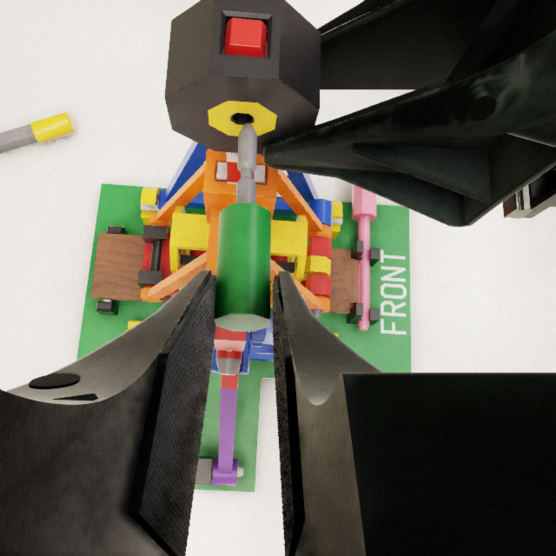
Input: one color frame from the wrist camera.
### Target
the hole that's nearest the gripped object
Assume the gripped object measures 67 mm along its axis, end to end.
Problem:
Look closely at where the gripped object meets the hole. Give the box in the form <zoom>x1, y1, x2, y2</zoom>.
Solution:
<zoom>170, 70, 330, 230</zoom>
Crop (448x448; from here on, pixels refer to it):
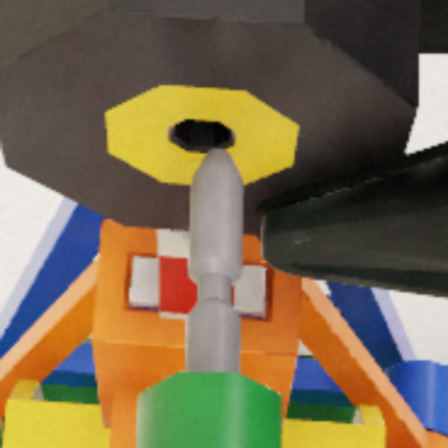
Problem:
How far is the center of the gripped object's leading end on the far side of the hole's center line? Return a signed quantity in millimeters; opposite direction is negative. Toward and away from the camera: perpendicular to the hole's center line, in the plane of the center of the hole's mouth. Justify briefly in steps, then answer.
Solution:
Leading end at (218, 155), hole at (202, 138)
Gap along the axis ≈ 3.2 mm
Pushed straight in, it lands at (219, 129)
Its miss has a component of 9.7 px towards the camera
Scale that way ≈ 4.45 px/mm
Offset = 9.7 / 4.45 = 2.2 mm
Answer: -2.2
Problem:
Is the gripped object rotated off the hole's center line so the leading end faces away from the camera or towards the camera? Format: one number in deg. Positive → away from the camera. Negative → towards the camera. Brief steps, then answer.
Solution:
If it were straight, the gripped object would be seen about 61° from end-on
It's seen about 51° from end-on
Its back end leans 61 - 51 = 10° towards the camera, so its leading end points away from the camera
Answer: 10
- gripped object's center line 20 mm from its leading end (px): (214, 301)
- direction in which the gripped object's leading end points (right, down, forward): [0.00, -0.92, 0.40]
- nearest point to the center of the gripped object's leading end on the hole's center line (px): (201, 163)
